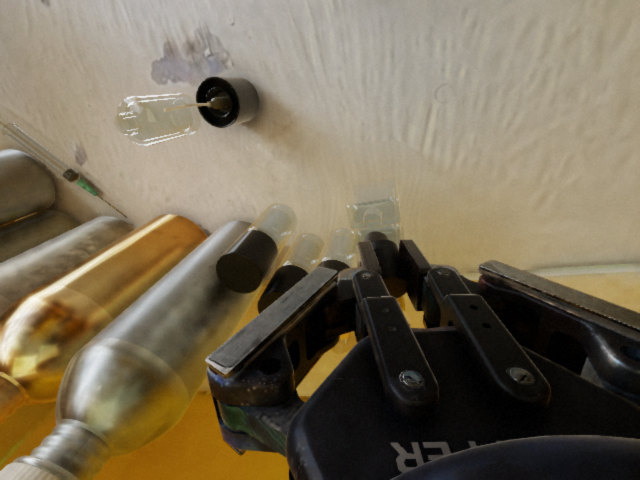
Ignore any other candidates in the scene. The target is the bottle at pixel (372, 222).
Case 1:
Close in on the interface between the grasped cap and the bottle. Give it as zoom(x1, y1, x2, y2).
zoom(340, 200, 450, 310)
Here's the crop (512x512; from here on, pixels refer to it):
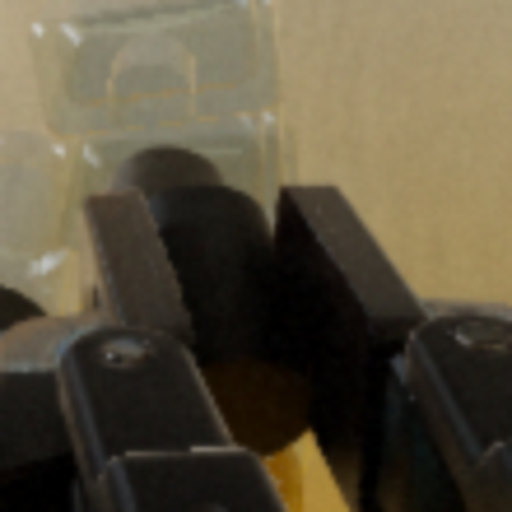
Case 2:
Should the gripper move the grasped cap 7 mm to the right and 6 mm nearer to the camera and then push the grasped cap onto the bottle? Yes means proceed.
No. That move goes the wrong way. Tilt the grasped cap's rear end 11° to the left and 16° nearer to the camera, pivoting on its leading end. Move the grasped cap 7 mm to the left and 6 mm nearer to the camera. Then guide it straight on.
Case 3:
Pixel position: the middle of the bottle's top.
[150, 104]
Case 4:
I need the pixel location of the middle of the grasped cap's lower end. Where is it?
[192, 240]
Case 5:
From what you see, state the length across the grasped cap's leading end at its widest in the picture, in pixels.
156 px
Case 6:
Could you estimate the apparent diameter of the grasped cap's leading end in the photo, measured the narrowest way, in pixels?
107 px
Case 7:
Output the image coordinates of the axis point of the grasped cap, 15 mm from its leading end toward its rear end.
[213, 331]
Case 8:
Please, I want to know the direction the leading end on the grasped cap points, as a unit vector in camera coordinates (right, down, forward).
[-0.01, -0.68, 0.74]
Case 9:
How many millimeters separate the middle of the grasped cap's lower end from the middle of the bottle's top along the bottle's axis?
28 mm
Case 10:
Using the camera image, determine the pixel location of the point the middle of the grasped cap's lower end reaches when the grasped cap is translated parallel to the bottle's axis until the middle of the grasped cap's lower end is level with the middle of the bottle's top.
[196, 143]
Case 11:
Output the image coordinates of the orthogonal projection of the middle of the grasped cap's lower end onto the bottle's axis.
[139, 196]
